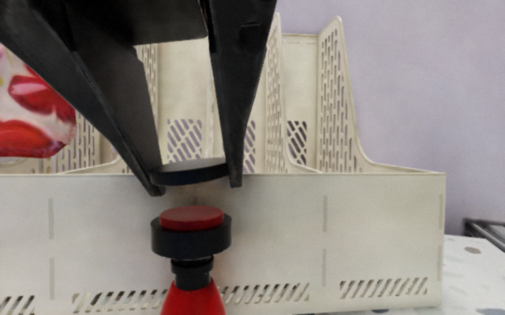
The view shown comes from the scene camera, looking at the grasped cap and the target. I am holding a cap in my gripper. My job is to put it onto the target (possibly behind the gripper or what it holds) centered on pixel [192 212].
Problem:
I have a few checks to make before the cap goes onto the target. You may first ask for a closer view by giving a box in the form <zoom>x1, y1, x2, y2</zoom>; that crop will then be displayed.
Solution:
<zoom>130, 100, 270, 240</zoom>
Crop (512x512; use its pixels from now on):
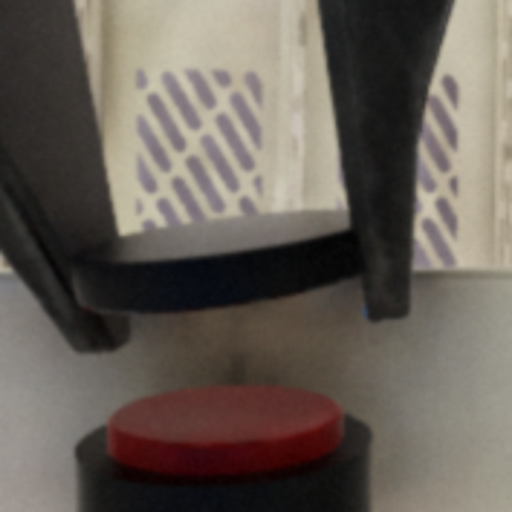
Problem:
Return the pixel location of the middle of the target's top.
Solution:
(227,411)
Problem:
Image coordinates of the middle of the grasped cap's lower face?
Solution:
(231,279)
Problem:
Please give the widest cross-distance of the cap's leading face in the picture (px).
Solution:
303 px
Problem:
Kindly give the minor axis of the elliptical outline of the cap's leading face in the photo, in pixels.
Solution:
49 px
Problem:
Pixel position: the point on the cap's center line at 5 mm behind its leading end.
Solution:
(226,243)
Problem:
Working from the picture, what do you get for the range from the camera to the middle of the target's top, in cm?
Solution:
14.2 cm
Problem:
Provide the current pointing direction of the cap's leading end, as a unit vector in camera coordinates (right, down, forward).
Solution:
[0.11, 0.99, 0.12]
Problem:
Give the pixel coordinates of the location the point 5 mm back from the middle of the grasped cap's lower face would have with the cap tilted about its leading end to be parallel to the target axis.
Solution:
(231,243)
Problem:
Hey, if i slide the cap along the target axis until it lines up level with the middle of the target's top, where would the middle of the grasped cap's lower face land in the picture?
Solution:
(232,405)
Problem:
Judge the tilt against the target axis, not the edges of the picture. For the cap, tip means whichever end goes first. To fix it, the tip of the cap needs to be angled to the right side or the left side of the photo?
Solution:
It needs to be angled to the left side.
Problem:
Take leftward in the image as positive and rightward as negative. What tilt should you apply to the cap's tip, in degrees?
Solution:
7.2°
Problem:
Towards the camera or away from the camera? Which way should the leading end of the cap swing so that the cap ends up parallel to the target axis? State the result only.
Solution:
Towards
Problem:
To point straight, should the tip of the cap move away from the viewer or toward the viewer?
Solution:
toward
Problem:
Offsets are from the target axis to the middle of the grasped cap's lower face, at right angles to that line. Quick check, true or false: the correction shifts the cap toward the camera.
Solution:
True
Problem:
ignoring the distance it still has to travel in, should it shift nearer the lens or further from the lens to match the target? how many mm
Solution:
nearer the lens, 3.2 mm
